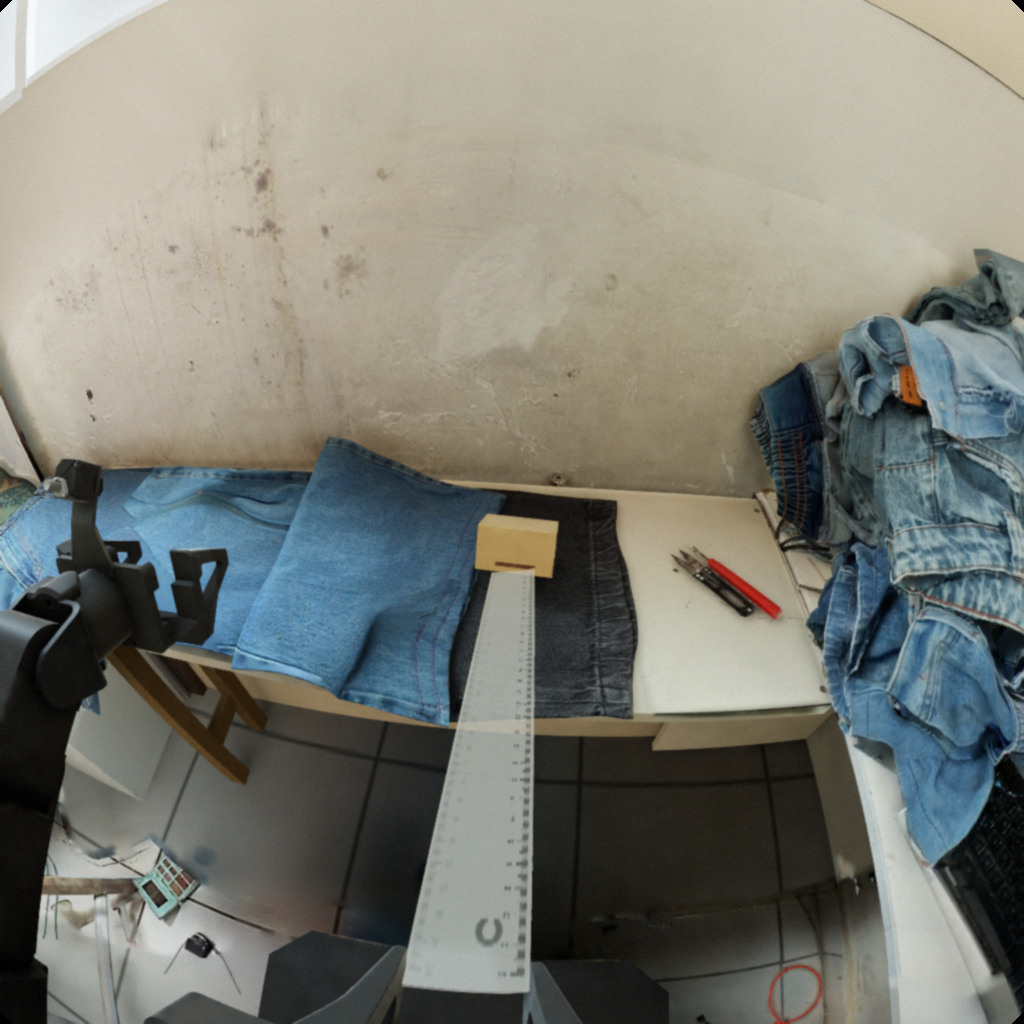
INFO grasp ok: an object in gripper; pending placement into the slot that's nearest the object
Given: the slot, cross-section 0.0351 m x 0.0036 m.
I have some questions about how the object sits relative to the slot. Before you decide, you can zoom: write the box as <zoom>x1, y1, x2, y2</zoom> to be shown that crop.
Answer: <zoom>460, 520, 570, 630</zoom>
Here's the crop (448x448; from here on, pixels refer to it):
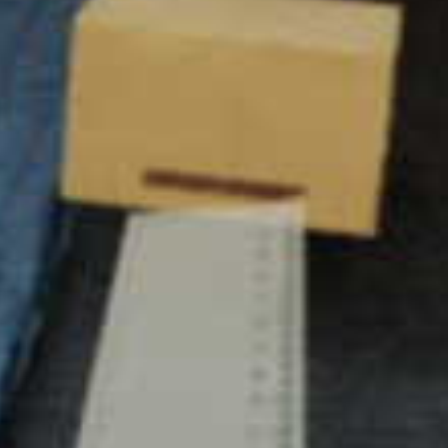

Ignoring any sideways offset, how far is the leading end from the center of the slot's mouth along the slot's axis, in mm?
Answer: Hard to tell at this size: roughly 2 to 45 mm. A closer look would settle it.

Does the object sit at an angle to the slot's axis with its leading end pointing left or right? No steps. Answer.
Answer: Left

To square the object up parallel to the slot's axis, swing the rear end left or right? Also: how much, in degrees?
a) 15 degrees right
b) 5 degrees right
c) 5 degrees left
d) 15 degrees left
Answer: c
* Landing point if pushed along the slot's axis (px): (235, 161)
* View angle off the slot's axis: 18 degrees

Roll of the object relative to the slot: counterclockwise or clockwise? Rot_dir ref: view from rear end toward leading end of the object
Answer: Counterclockwise

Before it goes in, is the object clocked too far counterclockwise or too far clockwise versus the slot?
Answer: counterclockwise
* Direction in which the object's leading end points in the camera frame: [0.04, -0.24, 0.97]

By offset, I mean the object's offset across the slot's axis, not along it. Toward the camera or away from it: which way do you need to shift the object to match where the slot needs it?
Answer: Away

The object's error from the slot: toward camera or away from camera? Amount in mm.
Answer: Toward camera, 6 mm.
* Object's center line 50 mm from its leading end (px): (204, 318)

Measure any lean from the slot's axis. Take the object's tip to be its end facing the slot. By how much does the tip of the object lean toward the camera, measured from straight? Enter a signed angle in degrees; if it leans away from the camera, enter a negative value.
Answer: 2°

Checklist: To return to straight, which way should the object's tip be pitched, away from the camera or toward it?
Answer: The tip should be pitched 2° away from the camera.
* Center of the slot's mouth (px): (223, 186)
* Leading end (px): (216, 213)

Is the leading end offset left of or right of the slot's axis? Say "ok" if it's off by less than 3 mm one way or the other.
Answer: ok
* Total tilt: 5 degrees
